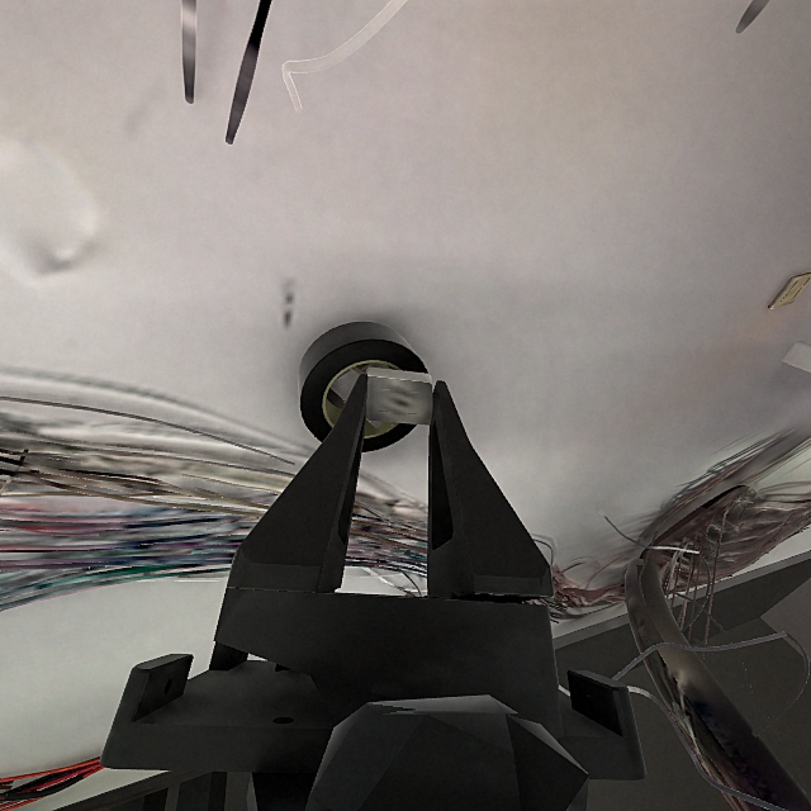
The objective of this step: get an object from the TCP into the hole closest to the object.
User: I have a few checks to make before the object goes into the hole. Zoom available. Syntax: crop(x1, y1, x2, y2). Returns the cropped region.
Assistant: crop(250, 290, 460, 500)
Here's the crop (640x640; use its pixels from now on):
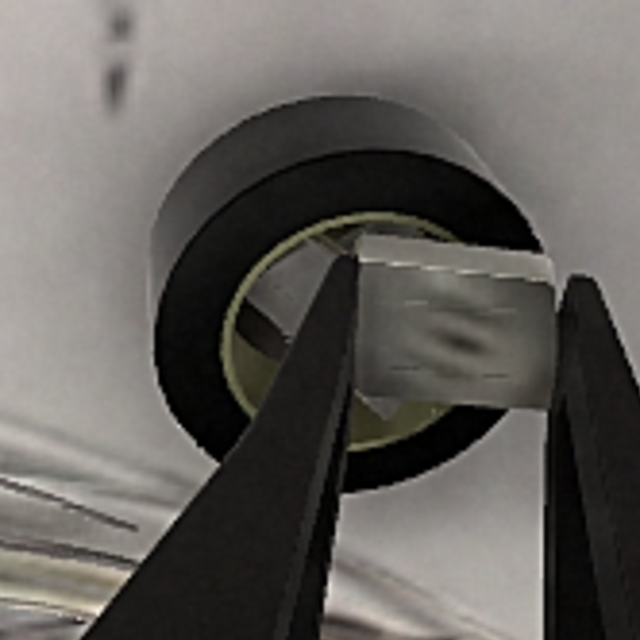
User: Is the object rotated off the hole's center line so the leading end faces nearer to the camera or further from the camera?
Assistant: Further
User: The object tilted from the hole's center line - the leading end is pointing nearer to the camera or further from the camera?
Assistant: Further
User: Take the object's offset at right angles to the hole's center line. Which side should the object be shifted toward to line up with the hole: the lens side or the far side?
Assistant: the far side
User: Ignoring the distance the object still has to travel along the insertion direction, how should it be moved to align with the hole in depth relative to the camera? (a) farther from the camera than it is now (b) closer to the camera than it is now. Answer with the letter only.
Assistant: a
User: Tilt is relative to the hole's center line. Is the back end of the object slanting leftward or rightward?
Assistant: It slants leftward.
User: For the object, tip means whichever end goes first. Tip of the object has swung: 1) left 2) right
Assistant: 2
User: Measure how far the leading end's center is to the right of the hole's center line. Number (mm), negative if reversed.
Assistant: 14
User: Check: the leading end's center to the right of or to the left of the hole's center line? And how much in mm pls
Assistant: 14 mm right
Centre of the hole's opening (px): (364, 340)
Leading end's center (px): (459, 308)
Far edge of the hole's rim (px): (411, 429)
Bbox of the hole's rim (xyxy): [232, 220, 487, 443]
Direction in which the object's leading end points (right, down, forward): [-0.01, -0.52, 0.86]
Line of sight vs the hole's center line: 35 degrees
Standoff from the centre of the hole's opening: 6 mm
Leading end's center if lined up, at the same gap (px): (373, 361)
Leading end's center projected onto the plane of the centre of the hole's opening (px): (448, 288)
